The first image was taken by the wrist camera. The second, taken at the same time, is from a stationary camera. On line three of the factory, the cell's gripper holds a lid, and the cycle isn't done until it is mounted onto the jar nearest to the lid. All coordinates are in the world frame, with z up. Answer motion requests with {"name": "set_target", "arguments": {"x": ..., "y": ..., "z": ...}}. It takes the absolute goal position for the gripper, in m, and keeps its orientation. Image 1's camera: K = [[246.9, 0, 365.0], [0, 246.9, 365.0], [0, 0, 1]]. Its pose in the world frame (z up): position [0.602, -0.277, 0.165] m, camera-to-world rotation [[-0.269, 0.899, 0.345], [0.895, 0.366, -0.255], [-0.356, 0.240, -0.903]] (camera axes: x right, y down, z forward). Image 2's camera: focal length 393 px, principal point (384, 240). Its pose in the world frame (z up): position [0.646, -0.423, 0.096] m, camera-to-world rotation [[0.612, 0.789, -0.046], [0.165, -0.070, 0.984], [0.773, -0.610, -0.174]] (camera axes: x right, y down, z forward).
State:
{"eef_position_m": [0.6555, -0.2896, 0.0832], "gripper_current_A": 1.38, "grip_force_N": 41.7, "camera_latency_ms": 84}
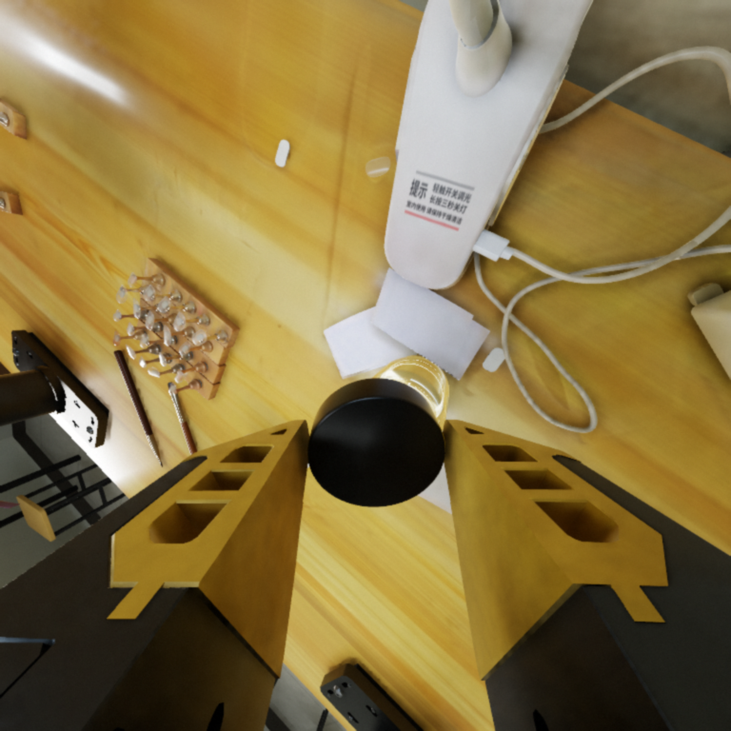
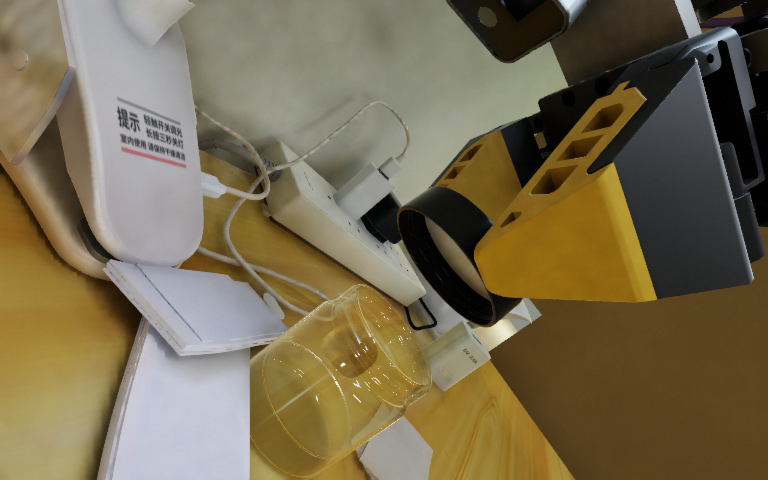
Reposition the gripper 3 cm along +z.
{"name": "set_target", "arguments": {"x": 0.6555, "y": -0.2896, "z": 0.1132}}
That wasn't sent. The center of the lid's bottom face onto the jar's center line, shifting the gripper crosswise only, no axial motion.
{"name": "set_target", "arguments": {"x": 0.6644, "y": -0.2863, "z": 0.0832}}
